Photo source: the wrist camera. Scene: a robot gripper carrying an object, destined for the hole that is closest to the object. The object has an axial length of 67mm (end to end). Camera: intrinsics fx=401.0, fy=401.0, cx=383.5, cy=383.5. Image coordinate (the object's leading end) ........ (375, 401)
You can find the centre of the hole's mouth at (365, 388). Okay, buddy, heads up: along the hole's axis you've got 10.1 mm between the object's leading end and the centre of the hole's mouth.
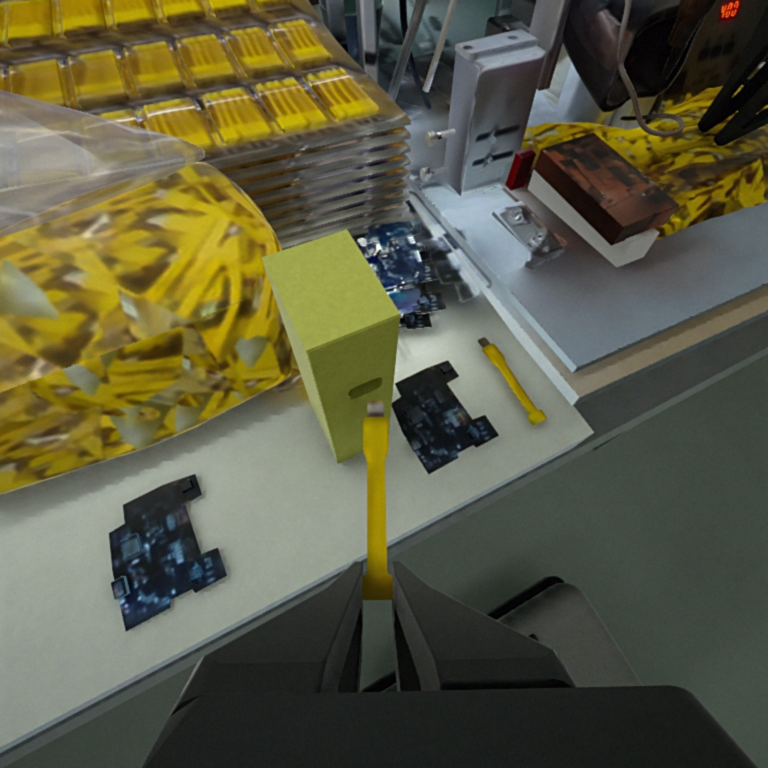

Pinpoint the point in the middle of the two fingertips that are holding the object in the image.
(377, 579)

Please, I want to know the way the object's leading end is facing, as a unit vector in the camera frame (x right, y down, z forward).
[-0.02, -0.89, 0.45]

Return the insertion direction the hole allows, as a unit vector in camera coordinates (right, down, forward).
[-0.45, -0.80, 0.40]

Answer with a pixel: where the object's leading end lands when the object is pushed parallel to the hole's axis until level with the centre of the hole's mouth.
(364, 380)

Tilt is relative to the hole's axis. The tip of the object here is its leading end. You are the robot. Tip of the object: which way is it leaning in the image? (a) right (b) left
a

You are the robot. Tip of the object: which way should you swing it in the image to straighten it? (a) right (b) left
b

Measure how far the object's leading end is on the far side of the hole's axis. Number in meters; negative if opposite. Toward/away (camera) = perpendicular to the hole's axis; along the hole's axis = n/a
-0.007

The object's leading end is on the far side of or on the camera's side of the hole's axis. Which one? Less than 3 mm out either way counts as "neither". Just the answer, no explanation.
camera's side

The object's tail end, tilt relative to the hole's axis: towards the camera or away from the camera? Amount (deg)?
5° towards
